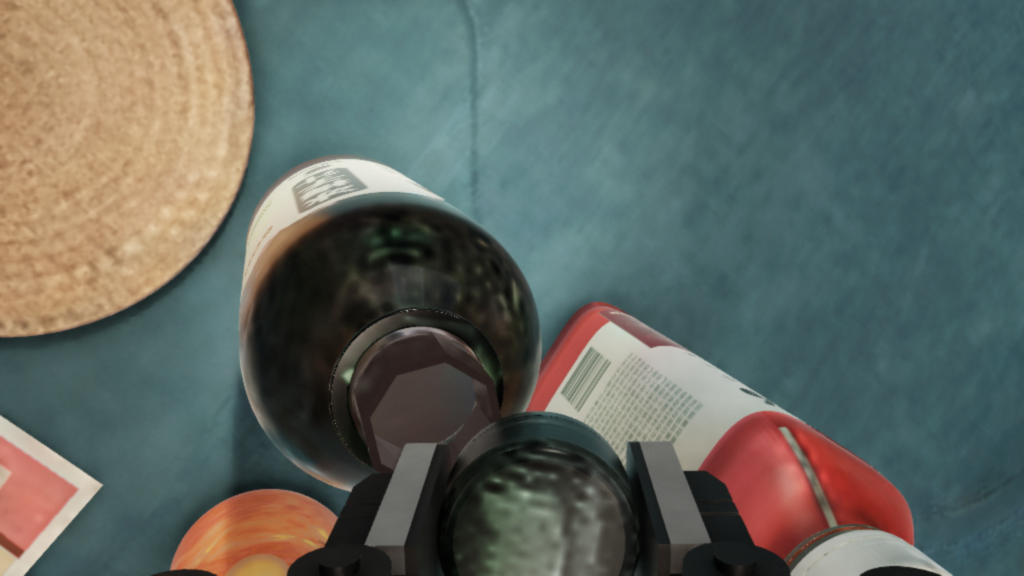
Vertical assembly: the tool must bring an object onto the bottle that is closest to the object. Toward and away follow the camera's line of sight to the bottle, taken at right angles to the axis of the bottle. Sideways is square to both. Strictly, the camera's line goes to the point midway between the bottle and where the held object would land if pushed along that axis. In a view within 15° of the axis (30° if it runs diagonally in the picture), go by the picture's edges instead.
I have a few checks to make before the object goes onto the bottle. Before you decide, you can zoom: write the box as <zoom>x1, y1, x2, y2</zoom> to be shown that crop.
<zoom>330, 116, 790, 576</zoom>
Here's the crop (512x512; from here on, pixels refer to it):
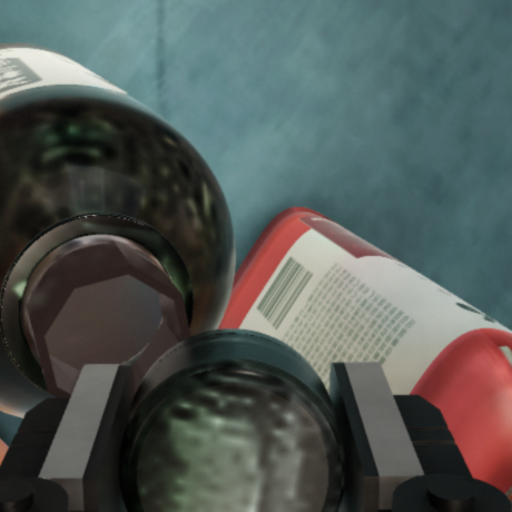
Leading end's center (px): (231, 427)
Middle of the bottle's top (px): (116, 343)
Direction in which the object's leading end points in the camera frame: [0.02, -0.11, 0.99]
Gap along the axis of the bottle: 11.2 mm
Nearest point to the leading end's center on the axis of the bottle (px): (129, 370)
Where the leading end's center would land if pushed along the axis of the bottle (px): (211, 398)
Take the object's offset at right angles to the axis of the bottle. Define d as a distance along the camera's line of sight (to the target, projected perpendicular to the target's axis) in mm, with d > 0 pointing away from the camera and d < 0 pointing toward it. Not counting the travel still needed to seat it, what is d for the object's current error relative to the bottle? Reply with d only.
15.8
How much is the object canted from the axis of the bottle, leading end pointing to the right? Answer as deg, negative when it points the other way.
11
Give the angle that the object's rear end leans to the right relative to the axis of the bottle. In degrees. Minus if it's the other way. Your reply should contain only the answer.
-11
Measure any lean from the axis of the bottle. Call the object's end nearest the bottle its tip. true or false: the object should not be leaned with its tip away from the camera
true
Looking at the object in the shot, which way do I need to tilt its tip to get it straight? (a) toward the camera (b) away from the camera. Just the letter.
a
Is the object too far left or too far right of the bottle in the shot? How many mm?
Right, 8.0 mm
